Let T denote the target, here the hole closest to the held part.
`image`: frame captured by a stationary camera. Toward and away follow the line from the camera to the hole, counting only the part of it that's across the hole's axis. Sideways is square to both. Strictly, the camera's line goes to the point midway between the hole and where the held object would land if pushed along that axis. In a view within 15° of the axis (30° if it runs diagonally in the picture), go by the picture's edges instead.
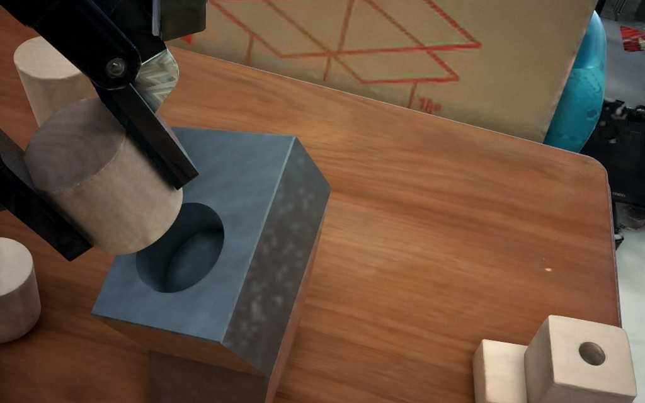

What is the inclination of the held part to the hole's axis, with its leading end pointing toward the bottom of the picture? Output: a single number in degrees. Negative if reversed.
5

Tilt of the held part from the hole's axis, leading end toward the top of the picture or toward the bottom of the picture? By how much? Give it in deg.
5 degrees down

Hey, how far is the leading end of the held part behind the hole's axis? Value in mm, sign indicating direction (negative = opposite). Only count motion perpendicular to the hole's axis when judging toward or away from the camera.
0.3
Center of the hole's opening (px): [179, 246]
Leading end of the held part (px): [135, 209]
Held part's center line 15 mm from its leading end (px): [106, 178]
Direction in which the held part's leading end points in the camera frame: [0.31, 0.54, 0.78]
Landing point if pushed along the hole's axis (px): [178, 246]
